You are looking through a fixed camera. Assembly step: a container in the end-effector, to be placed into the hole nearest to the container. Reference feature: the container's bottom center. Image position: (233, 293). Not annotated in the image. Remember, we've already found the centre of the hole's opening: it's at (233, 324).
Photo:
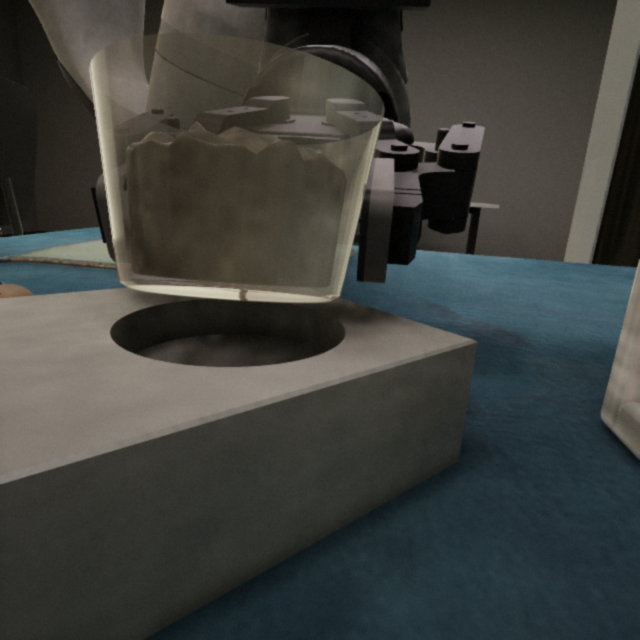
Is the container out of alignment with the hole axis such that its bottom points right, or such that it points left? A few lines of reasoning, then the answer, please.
Bottom at (233, 293)
30 mm back along its center line: (241, 155)
If it were straight, that would be at (234, 150)
The difference has a component of 7.1 px right
At about 4.84 px/mm, that's 7.1 / 4.84 = 1.5 mm
Its top leans asin(1.5 / 30) = 3° that way, so its bottom points left
Answer: Left
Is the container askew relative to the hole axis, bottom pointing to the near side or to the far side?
Near side
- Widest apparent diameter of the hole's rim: 235 px
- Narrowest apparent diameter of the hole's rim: 68 px
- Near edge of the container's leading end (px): (235, 301)
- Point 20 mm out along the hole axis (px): (233, 235)
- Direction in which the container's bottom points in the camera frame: [-0.08, 0.99, 0.10]
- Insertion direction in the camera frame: [-0.06, 0.96, 0.27]
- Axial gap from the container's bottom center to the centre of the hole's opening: 7.3 mm
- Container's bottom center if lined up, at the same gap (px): (233, 293)
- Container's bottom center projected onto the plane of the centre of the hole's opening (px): (233, 324)
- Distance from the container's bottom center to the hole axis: 0.2 mm
